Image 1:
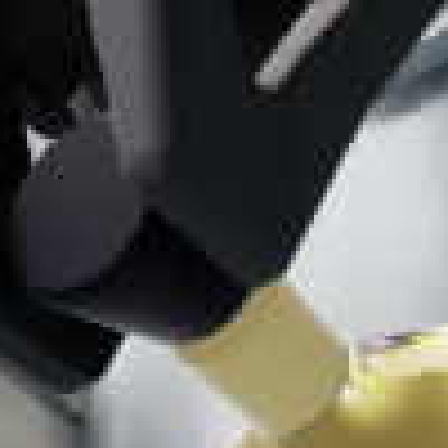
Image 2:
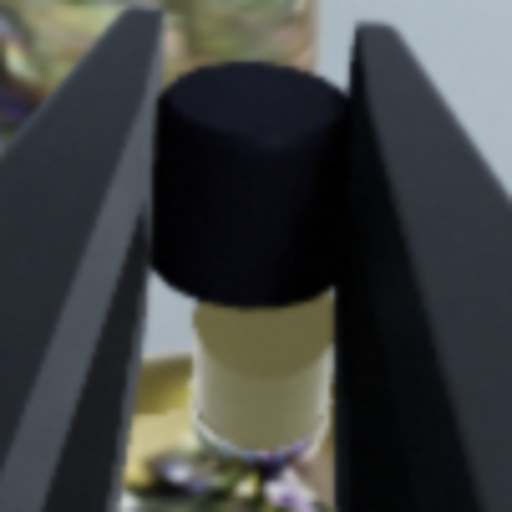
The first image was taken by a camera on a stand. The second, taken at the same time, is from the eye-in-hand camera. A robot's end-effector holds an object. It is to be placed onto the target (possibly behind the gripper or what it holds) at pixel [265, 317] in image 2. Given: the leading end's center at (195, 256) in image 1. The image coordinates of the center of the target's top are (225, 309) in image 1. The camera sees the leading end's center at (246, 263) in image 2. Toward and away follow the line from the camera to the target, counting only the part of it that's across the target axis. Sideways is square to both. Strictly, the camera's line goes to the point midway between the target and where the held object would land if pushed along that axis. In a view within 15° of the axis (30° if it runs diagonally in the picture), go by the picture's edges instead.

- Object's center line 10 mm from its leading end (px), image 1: (115, 218)
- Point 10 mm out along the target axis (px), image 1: (155, 237)
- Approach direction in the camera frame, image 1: [0.50, 0.71, 0.50]
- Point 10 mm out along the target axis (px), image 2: (269, 243)
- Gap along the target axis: 7 mm
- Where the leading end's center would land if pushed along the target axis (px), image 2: (244, 311)
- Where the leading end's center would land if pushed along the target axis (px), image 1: (241, 304)
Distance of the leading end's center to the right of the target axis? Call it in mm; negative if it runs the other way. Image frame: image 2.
-2
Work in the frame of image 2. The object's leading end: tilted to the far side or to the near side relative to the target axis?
Near side
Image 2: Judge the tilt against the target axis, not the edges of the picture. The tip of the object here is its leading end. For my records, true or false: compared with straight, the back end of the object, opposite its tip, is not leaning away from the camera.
False
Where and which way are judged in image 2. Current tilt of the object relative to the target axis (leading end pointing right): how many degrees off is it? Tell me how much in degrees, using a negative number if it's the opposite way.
-1
